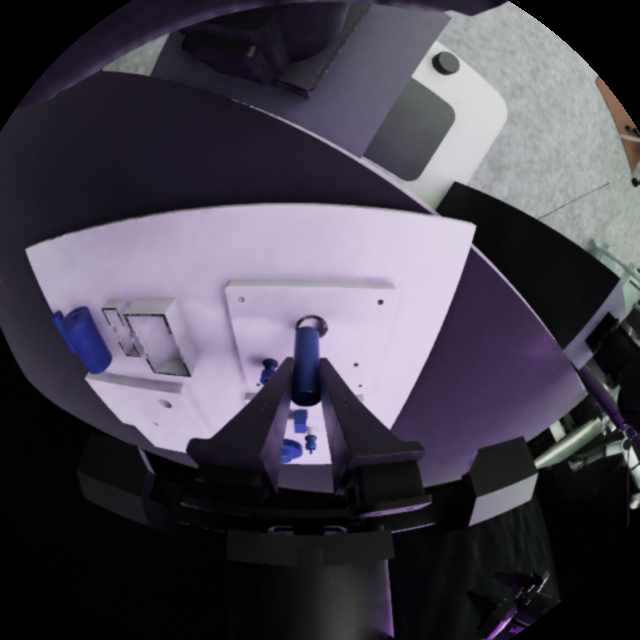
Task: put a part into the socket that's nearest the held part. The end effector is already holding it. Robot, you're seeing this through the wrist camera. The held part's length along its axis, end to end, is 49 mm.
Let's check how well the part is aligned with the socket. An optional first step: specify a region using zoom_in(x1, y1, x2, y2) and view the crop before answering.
zoom_in(240, 280, 360, 400)
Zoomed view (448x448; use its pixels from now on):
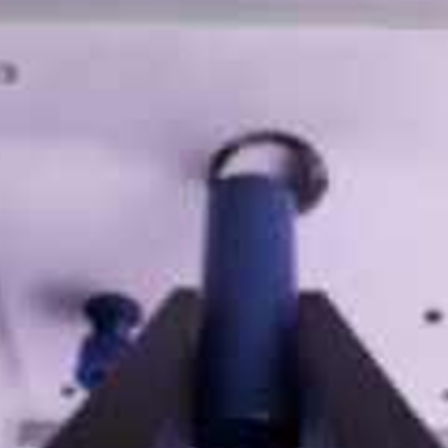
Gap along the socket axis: 1.07 cm
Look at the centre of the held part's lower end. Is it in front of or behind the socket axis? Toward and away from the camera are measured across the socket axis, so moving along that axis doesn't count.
In front
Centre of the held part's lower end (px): [249, 204]
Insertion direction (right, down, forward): [-0.03, -0.63, 0.78]
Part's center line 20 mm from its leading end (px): [248, 291]
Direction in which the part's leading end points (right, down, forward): [-0.03, -0.64, 0.77]
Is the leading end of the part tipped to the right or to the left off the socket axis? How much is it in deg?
0 degrees
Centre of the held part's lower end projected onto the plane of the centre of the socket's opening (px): [250, 164]
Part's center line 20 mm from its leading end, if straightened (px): [248, 289]
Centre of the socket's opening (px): [267, 179]
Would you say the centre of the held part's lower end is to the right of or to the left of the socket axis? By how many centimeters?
0.31 cm left
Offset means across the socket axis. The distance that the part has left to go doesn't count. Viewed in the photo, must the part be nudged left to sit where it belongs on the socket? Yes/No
No
